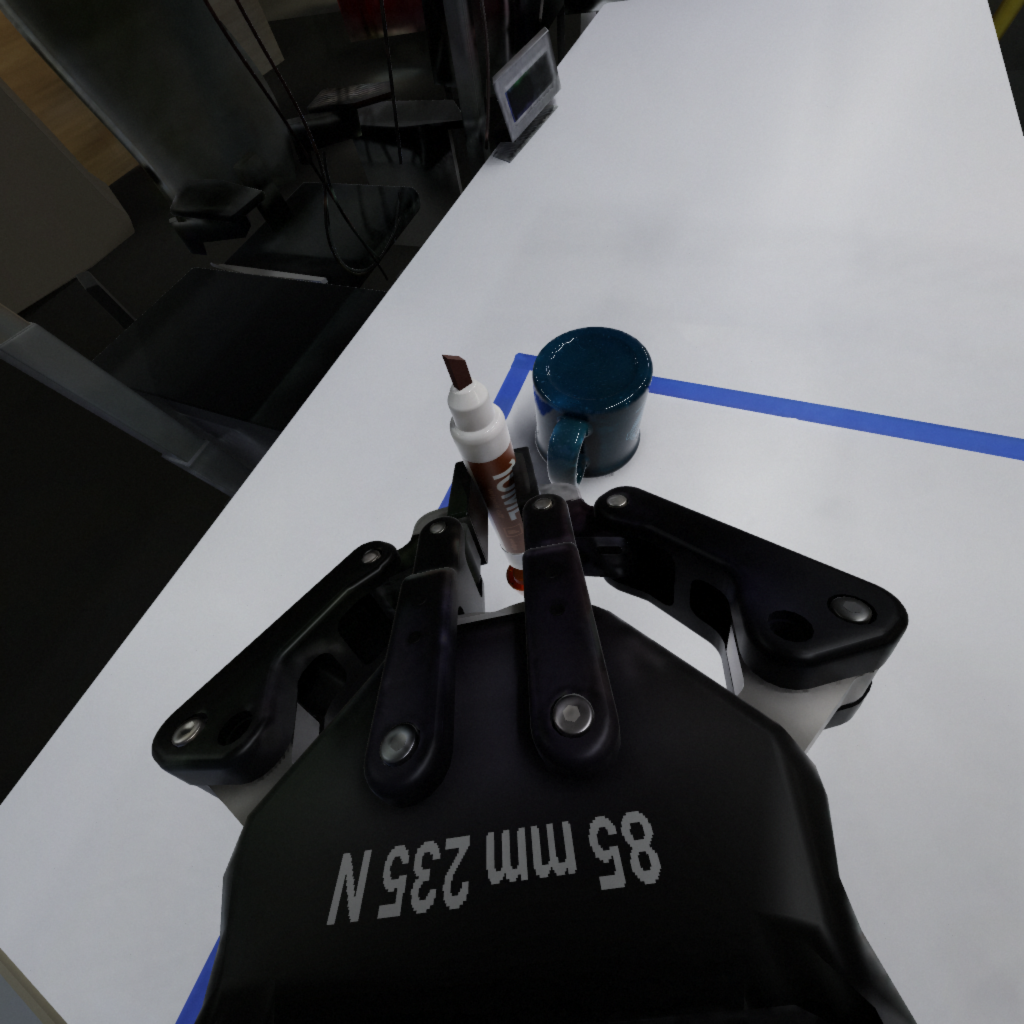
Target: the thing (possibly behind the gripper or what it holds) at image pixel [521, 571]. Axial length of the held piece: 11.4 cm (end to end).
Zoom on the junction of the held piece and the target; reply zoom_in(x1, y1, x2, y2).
zoom_in(470, 510, 570, 610)
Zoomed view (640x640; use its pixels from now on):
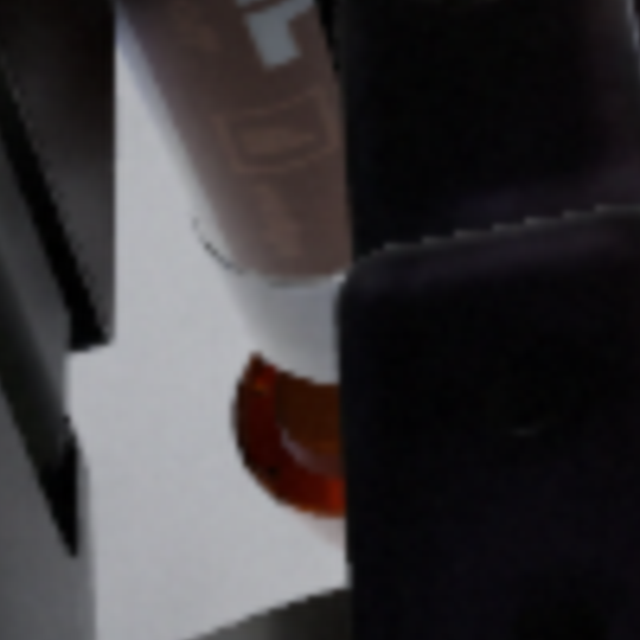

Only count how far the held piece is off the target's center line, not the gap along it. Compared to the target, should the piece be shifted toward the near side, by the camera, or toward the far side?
Toward the near side, 2.1 mm.

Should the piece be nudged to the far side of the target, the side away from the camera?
No

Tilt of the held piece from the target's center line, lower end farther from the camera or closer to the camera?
Closer

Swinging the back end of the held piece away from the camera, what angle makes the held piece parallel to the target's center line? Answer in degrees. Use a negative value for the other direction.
-8
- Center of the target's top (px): [330, 391]
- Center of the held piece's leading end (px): [343, 279]
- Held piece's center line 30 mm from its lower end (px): [273, 83]
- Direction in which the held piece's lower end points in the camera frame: [0.19, 0.54, 0.82]
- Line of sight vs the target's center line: 18 degrees
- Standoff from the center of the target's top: 18.7 mm
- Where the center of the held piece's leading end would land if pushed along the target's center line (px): [368, 352]
